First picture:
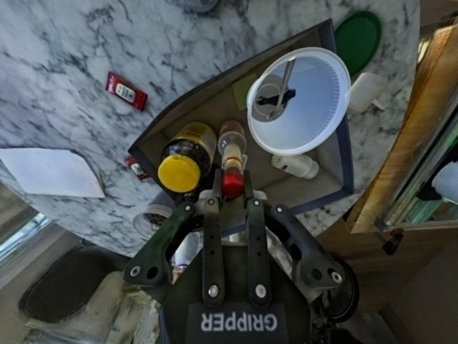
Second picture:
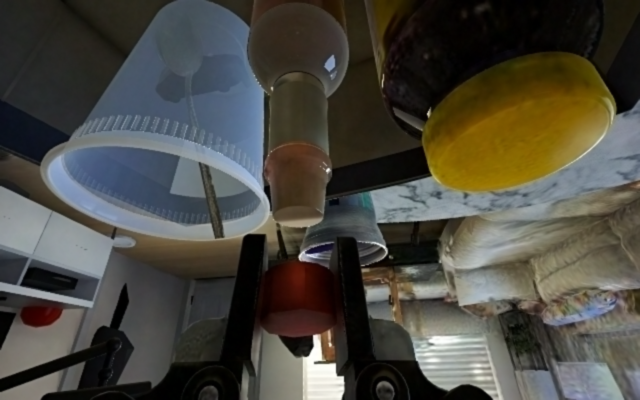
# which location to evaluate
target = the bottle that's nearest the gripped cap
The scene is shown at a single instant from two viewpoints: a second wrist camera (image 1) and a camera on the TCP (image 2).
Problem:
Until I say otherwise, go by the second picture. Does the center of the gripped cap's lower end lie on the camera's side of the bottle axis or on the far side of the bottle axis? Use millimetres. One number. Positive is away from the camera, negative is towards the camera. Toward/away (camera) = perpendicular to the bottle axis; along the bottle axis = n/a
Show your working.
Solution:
The second picture: leading end at x=298, y=279, bottle at x=298, y=217
The first picture: leading end at x=232, y=179, bottle at x=232, y=173
Let g be the gap along the axis, d the offset away from the second picture's camera, and s the offset to the right in the second picture
s ≈ 0.3 mm
In the second picture it looks 20.9 mm out along the axis: 0.91 g + 0.42 d = 20.9
In the first picture it looks 7.2 mm out along the axis: 0.54 g - 0.84 d - 0.03 s = 7.2
Solving: g = 20.8 mm, d = 4.8 mm
=> 4.8
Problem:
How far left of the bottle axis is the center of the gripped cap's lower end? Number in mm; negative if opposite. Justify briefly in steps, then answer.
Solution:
Leading end at x=298, y=279, bottle at x=298, y=217
Gap along the axis ≈ 20.9 mm
Pushed straight on, it lands at x=299, y=223
Its miss has a component of 0.9 px right
Scale that way ≈ 2.76 px/mm
Offset = 0.9 / 2.76 = 0.3 mm
=> -0.3
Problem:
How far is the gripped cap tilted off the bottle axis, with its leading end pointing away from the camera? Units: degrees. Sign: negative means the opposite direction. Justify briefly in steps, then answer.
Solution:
If it were straight, the gripped cap would be seen about 77° from end-on
It's seen about 63° from end-on
Its tail end leans 77 - 63 = 14° towards the camera, so its leading end points away from the camera
=> 14
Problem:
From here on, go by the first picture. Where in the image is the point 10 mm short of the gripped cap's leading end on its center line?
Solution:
x=232, y=187
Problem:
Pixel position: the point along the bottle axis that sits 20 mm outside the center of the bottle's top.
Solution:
x=232, y=182
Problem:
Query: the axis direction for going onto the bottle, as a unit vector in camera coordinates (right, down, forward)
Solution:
[0.01, -0.53, 0.85]
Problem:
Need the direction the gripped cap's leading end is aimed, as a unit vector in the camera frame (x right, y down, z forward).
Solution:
[0.01, -0.71, 0.70]
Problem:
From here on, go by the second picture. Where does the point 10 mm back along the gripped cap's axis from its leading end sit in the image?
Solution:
x=298, y=309
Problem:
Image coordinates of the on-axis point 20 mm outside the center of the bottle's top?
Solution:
x=297, y=273
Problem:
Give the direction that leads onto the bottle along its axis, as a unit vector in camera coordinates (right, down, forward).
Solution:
[-0.03, -0.88, 0.48]
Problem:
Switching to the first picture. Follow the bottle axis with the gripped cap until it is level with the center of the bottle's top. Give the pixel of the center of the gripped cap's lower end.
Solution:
x=232, y=169
